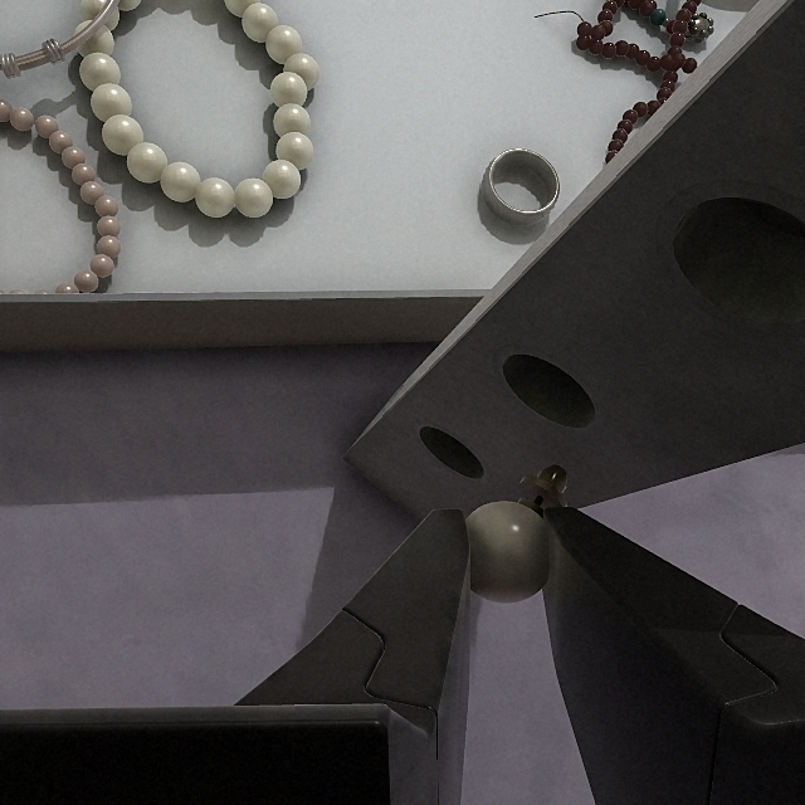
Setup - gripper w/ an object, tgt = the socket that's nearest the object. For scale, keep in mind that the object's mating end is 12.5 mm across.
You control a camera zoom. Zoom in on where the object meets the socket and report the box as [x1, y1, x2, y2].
[415, 250, 805, 640]
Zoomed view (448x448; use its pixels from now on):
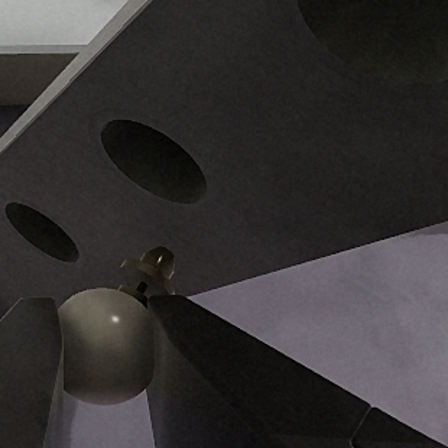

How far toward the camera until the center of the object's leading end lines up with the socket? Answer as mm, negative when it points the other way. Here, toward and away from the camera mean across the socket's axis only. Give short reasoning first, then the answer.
Leading end at (166, 251), socket at (152, 162)
Gap along the axis ≈ 9.5 mm
Pushed straight in, it lands at (207, 191)
Its miss has a component of 7.0 px toward the camera
Scale that way ≈ 3.81 px/mm
Offset = 7.0 / 3.81 = 1.8 mm
So: -1.8

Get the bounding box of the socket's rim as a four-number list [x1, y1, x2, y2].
[101, 119, 207, 203]

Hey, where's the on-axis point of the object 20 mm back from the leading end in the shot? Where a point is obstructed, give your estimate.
(73, 389)

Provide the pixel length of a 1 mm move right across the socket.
8.1

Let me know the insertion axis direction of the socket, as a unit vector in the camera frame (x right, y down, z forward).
[0.59, -0.73, 0.35]
